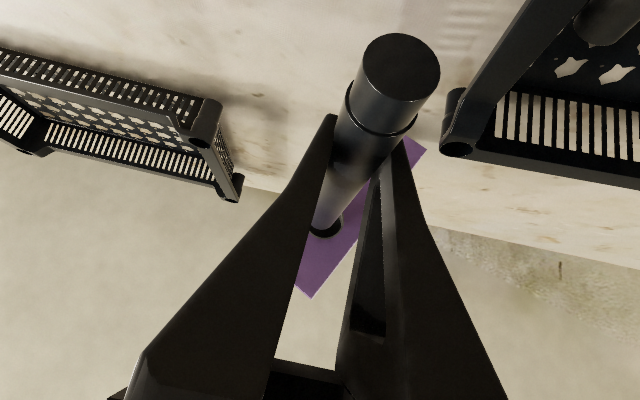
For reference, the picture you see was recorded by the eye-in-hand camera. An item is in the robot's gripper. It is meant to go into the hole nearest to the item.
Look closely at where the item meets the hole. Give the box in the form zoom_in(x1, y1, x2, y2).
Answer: zoom_in(280, 160, 380, 260)
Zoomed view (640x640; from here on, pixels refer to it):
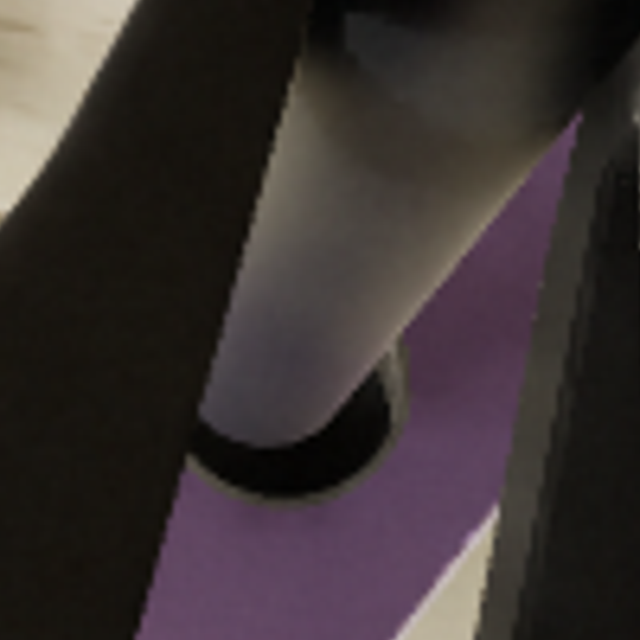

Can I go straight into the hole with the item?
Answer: Not yet. Swing the item's rear end 6.6° to the left and 3.1° toward the top of the picture, pivoting on its leading end. Then guide it straight in.

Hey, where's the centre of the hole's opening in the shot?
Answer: (283,381)

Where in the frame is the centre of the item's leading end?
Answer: (264,357)

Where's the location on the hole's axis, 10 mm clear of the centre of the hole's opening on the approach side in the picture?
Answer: (284,354)

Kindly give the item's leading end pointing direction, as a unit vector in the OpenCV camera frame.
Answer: [-0.11, 0.26, 0.96]

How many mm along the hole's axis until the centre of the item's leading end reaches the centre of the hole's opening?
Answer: Can't tell exactly when looking along the axis: probably 0 to 19 mm. A look from the side would settle it.

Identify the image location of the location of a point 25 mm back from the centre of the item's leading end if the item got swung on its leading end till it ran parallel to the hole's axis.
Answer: (263,279)

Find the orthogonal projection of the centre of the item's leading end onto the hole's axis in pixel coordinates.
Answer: (284,365)

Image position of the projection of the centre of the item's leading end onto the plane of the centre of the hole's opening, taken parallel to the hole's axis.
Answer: (265,373)

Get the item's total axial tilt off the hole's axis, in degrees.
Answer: 7.3
